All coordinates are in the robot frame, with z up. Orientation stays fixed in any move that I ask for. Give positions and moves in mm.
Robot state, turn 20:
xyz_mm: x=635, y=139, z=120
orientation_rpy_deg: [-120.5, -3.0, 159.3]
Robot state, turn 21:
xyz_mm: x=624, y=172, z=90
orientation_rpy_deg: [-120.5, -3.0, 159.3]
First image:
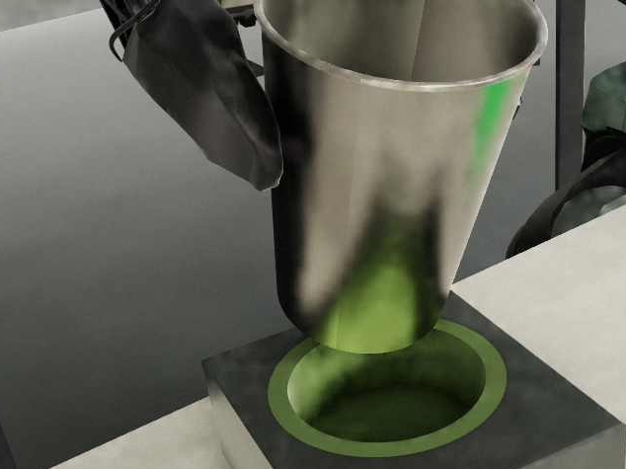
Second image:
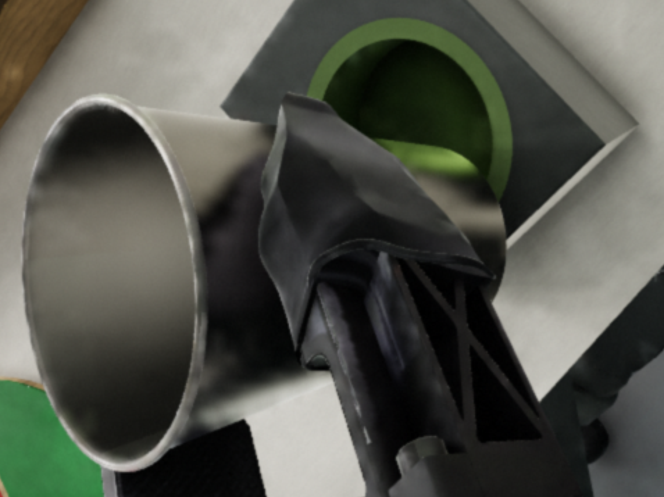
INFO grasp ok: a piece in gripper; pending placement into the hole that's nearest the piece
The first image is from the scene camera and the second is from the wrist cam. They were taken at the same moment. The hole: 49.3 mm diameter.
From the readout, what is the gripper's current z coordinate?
90 mm

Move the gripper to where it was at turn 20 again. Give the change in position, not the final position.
x=11, y=-33, z=30

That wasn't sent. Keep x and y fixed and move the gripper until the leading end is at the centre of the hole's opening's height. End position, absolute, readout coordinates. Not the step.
x=624, y=172, z=80
